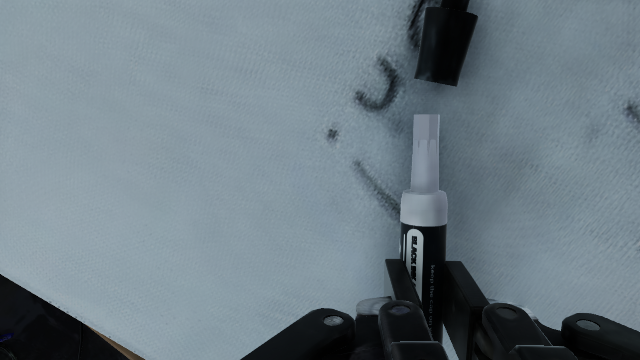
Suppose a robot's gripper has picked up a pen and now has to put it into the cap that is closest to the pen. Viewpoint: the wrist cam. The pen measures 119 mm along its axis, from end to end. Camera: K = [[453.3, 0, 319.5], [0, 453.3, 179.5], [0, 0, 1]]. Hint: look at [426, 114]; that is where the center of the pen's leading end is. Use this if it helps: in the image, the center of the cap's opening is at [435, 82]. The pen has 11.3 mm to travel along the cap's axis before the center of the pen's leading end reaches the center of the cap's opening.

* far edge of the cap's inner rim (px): [435, 82]
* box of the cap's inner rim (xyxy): [420, 79, 449, 85]
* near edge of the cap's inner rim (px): [435, 82]
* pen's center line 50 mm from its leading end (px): [422, 252]
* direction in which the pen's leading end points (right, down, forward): [0.00, -0.99, -0.13]
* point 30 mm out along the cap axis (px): [415, 164]
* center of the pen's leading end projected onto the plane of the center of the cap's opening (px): [434, 82]
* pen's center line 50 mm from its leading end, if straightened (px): [395, 244]

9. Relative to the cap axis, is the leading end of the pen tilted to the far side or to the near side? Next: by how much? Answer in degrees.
far side, 5°

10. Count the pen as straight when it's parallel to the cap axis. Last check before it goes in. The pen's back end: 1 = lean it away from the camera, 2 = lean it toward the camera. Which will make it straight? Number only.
1
